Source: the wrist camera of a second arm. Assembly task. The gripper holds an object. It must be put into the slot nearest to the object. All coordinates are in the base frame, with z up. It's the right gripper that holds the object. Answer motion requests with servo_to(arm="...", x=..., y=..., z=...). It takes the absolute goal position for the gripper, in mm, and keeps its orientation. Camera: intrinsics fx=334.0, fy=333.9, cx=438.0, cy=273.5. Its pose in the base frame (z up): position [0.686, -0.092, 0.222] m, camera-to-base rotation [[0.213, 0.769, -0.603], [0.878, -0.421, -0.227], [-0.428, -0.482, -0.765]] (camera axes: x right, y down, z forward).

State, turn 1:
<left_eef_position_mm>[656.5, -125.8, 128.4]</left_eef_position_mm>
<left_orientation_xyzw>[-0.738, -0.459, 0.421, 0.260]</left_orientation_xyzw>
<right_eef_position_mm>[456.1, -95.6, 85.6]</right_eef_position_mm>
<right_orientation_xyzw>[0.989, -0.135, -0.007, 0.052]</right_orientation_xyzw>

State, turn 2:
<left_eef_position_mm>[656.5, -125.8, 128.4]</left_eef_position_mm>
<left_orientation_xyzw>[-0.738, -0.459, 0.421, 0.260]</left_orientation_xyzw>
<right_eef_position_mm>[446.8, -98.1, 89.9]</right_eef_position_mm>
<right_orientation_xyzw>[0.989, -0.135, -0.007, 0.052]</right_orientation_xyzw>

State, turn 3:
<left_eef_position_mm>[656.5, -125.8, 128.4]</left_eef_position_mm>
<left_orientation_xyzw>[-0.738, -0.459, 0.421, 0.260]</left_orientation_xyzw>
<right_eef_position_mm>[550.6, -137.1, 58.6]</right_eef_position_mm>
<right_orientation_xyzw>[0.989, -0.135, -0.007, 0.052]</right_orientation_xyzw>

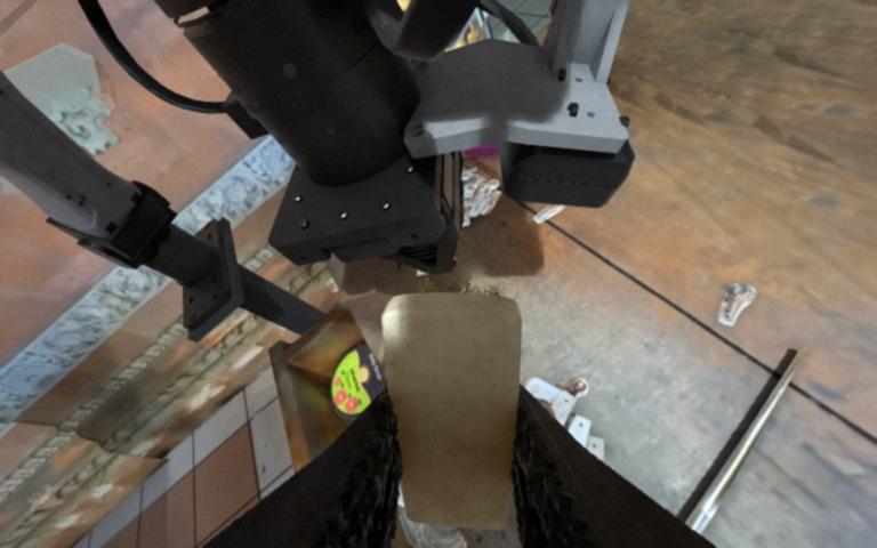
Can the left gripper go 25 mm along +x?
servo_to(arm="left", x=681.5, y=-125.8, z=128.4)
